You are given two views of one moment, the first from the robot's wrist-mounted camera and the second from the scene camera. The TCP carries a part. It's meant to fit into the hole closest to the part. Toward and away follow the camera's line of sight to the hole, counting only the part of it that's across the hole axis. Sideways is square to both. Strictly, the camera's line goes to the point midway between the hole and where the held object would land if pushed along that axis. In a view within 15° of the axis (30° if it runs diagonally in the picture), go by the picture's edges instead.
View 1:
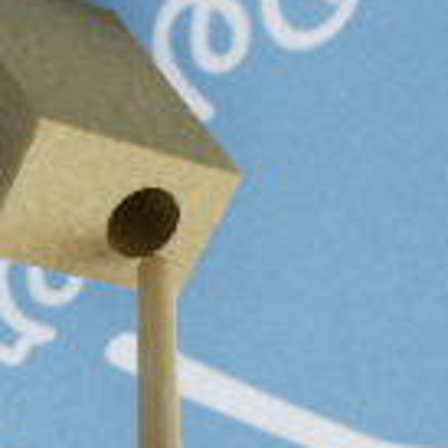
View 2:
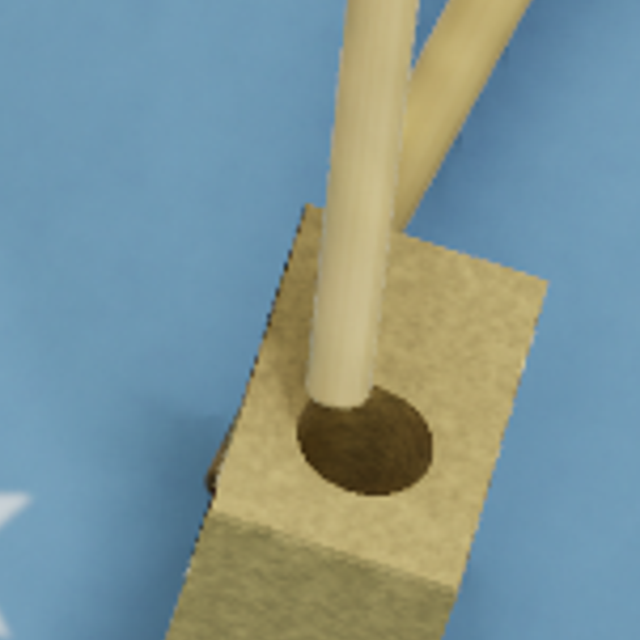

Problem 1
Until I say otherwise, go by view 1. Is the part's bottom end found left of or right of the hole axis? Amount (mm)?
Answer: 1.7 mm left
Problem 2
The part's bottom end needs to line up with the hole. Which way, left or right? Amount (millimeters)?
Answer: 1.7 mm right
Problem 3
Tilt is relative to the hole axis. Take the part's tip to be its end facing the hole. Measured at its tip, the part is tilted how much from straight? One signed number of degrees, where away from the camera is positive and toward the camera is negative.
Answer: +12°
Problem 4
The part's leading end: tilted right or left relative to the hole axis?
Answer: right
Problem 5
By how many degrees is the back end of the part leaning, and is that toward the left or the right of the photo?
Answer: 20°, toward the left.
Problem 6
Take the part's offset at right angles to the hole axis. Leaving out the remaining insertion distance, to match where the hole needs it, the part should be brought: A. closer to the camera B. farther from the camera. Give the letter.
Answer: A
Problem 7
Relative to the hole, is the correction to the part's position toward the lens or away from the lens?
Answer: Toward the lens
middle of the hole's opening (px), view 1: (143, 223)
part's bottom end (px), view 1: (155, 267)
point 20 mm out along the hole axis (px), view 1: (216, 326)
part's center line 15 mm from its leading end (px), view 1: (156, 350)
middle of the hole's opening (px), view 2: (365, 439)
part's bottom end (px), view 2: (337, 396)
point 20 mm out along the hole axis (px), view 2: (428, 253)
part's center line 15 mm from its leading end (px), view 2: (360, 195)
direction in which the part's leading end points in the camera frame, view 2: [-0.08, 0.89, 0.45]
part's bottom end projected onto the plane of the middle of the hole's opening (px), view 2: (323, 438)
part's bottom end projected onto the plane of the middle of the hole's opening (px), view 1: (140, 245)
